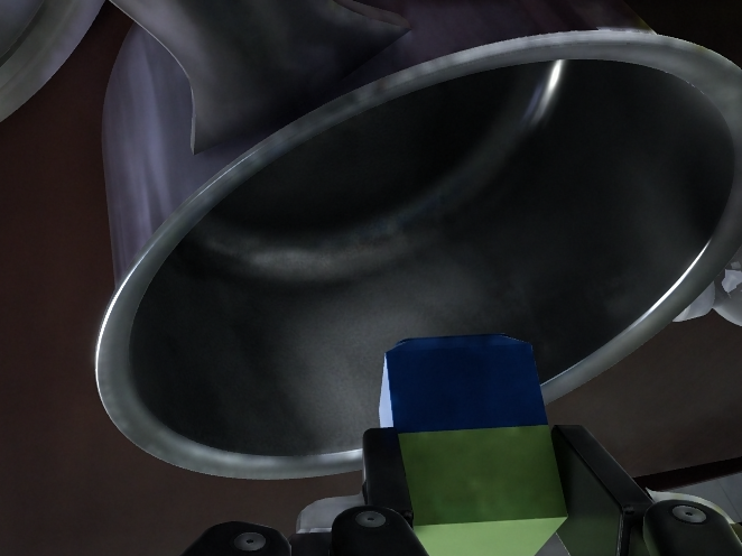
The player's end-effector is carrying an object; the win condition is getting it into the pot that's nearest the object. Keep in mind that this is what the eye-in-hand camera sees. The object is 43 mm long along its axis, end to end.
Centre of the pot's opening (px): [437, 318]
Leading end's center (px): [446, 361]
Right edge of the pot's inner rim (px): [740, 186]
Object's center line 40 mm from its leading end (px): [472, 528]
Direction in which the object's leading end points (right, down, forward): [-0.05, -0.86, 0.50]
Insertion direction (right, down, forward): [-0.28, -0.81, 0.52]
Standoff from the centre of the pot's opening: 5.9 mm
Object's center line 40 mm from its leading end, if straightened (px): [516, 519]
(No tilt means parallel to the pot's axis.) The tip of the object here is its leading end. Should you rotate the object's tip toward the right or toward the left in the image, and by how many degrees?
Toward the left, 13°
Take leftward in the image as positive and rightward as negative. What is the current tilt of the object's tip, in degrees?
-13°
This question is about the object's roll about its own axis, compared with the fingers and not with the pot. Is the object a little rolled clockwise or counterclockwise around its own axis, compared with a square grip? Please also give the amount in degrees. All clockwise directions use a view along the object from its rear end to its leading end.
Counterclockwise, 1 degree
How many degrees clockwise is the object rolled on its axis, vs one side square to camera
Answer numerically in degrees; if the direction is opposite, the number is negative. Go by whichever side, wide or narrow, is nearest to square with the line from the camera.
11
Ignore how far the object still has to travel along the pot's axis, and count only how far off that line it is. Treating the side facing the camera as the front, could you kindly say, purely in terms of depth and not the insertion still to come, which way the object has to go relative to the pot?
Toward the front
